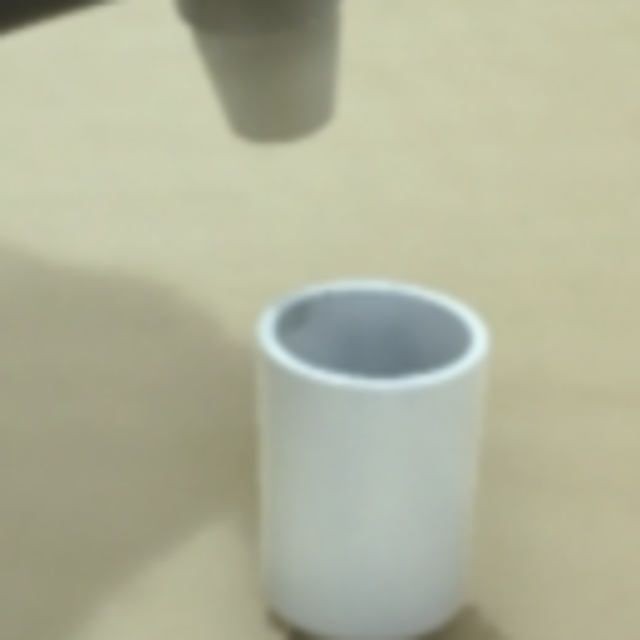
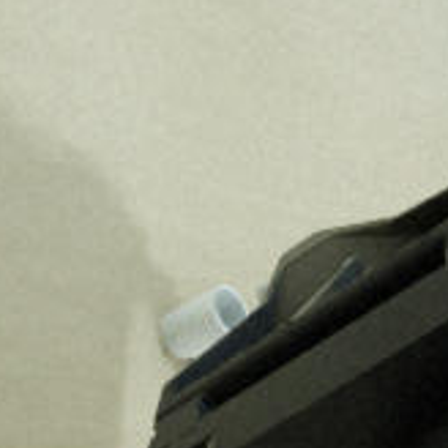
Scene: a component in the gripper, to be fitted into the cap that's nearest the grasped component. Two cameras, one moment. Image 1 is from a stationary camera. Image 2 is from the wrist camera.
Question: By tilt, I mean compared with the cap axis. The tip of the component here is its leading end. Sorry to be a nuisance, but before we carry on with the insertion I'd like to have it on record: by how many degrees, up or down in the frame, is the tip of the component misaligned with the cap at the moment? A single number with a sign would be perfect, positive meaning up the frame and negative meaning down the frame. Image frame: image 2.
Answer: +6°
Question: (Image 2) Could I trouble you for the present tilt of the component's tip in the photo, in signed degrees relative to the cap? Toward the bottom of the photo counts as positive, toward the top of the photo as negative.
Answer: -6°
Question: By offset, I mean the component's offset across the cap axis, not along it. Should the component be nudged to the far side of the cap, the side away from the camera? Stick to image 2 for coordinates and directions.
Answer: Yes
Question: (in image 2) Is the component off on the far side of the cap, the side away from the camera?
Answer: No
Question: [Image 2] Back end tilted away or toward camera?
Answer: toward
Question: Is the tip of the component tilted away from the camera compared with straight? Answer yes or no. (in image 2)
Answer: yes
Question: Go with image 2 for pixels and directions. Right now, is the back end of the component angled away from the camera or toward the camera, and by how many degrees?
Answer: Toward the camera, 13 degrees
